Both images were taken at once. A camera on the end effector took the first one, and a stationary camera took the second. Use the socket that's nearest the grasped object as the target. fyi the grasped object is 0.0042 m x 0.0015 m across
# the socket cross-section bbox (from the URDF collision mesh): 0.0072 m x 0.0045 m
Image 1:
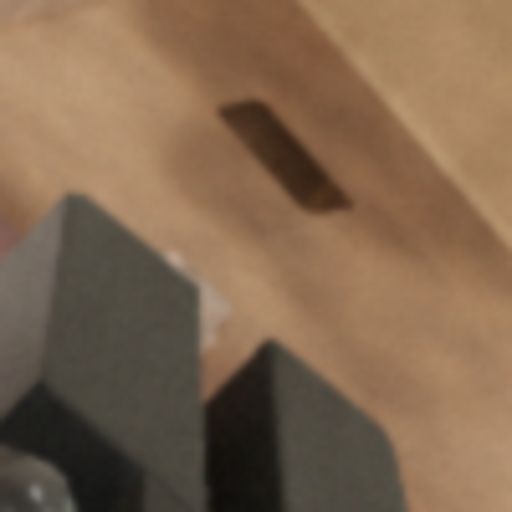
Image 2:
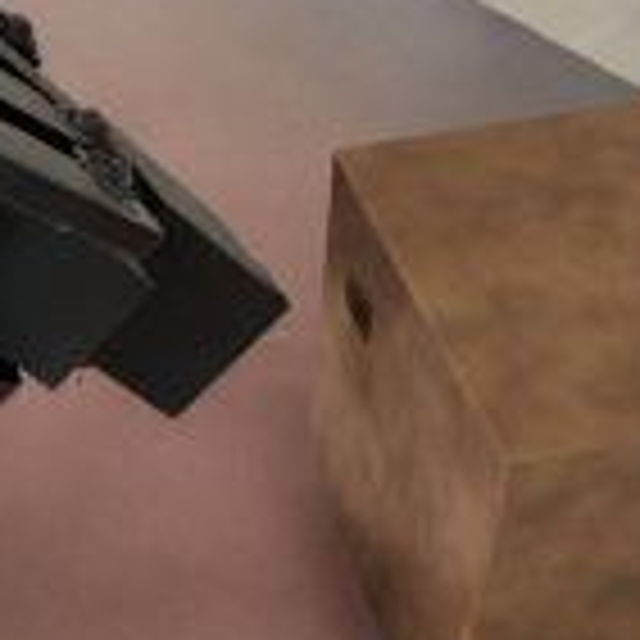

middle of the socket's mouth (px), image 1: [284, 157]
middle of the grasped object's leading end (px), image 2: [284, 320]
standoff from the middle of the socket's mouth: 7.5 mm
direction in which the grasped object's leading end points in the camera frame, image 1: [0.50, -0.70, 0.50]
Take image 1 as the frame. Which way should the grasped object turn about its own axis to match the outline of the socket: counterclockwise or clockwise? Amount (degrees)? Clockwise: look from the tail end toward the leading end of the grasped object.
counterclockwise, 2°
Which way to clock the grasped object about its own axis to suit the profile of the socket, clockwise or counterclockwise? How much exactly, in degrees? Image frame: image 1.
counterclockwise, 2°
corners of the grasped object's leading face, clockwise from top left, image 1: [158, 250], [175, 248], [237, 307], [219, 308]
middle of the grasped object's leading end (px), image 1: [197, 278]
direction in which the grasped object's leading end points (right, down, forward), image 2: [0.97, -0.20, 0.15]
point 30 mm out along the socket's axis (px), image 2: [56, 357]
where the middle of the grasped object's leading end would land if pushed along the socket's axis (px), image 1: [291, 163]
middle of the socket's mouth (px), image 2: [358, 306]
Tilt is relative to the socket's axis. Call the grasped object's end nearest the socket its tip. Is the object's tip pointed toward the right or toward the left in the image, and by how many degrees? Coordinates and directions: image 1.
Toward the left, 6°
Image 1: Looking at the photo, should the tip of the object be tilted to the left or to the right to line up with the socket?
To the right.
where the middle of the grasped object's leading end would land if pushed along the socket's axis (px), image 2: [359, 307]
